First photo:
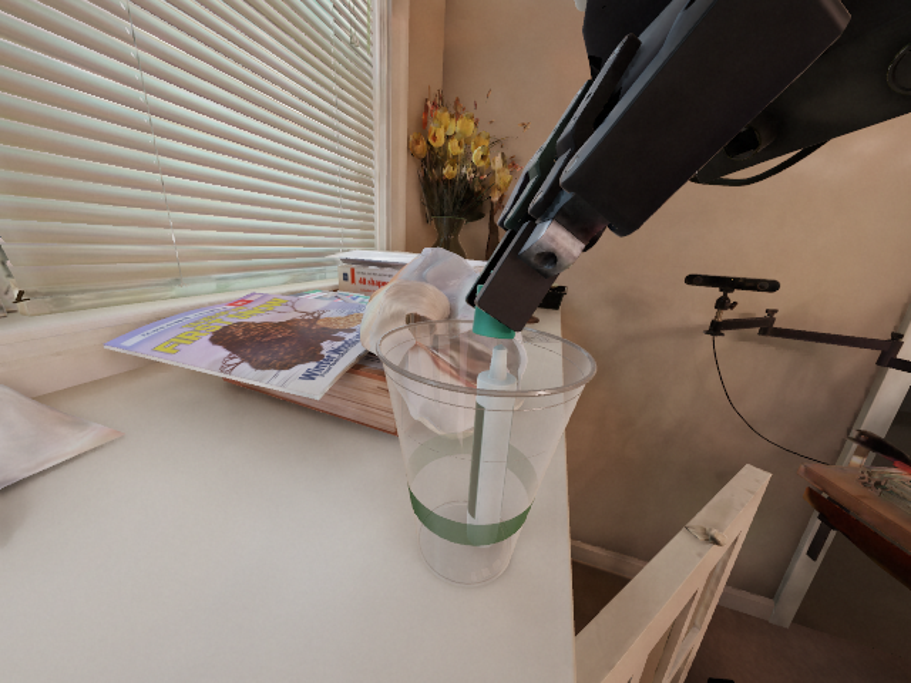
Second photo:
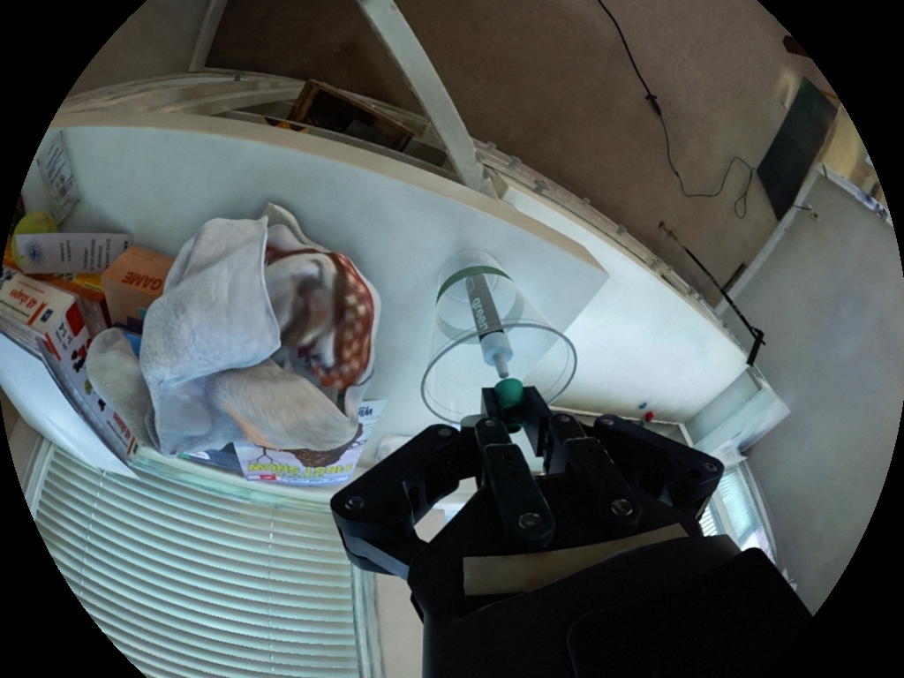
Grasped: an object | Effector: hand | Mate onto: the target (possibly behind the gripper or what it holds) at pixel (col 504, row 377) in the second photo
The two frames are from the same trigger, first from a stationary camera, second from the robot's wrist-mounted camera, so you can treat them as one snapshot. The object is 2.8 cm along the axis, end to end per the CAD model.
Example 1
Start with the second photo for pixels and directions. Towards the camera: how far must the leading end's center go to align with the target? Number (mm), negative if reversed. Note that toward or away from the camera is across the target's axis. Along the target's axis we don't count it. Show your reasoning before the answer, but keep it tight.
The second photo: leading end at (507, 388), target at (504, 377)
The first photo: leading end at (493, 335), target at (500, 345)
Let g be the gap along the axis, d the offset away from the second photo's camera, and s the offset to the right in the second photo
s ≈ -0.3 mm
In the second photo it looks 6.3 mm out along the axis: 0.81 g + 0.59 d = 6.3
In the first photo it looks 3.7 mm out along the axis: 0.95 g - 0.17 d - 0.24 s = 3.7
Solving: g = 4.6 mm, d = 4.4 mm
Answer: 4.4
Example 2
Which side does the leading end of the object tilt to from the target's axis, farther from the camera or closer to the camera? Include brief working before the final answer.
If it were straight, the object would be seen about 56° from end-on
It's seen about 48° from end-on
Its back end leans 56 - 48 = 8° closer to the camera, so its leading end points farther from the camera
Answer: Farther
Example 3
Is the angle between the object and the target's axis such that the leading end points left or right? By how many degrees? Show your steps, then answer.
Leading end at (507, 388)
20 mm back along its center line: (511, 416)
If it were straight, that would be at (516, 418)
The difference has a component of 4.6 px left
At about 1.93 px/mm, that's 4.6 / 1.93 = 2.4 mm
Its back end leans asin(2.4 / 20) = 7° that way, so its leading end points right
Answer: 7° right
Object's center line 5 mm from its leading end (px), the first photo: (494, 324)
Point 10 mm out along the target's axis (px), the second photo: (509, 391)
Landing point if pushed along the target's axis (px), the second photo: (505, 382)
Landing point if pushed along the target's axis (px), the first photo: (491, 345)
